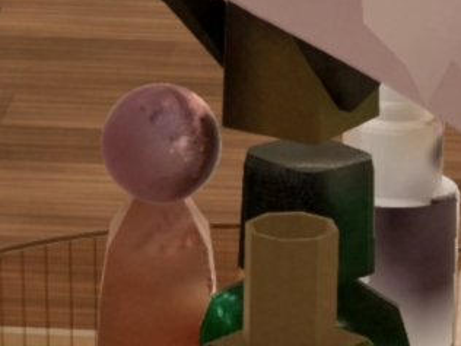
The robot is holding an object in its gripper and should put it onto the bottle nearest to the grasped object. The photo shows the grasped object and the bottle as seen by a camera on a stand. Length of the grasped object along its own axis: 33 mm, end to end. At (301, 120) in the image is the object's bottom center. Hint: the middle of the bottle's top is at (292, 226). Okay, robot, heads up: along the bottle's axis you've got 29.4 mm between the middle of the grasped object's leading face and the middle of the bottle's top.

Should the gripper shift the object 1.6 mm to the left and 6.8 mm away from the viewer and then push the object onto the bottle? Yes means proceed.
Yes. It's already straight, so go ahead.

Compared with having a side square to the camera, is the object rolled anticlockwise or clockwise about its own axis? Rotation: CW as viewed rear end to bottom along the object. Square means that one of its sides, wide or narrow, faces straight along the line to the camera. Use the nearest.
Clockwise

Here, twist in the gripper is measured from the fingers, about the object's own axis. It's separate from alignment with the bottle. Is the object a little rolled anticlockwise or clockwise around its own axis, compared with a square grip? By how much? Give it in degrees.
6° anticlockwise

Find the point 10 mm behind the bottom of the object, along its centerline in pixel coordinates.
(301, 80)

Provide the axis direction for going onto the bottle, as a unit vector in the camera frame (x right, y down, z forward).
[-0.02, 0.95, 0.31]

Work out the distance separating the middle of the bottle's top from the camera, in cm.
84.0 cm

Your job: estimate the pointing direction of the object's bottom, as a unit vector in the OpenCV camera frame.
[-0.01, 0.95, 0.32]

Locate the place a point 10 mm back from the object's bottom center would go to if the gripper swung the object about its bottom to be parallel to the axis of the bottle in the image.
(302, 80)

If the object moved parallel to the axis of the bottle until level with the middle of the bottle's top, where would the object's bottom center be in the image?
(298, 235)

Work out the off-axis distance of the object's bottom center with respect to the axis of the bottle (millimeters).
7.0
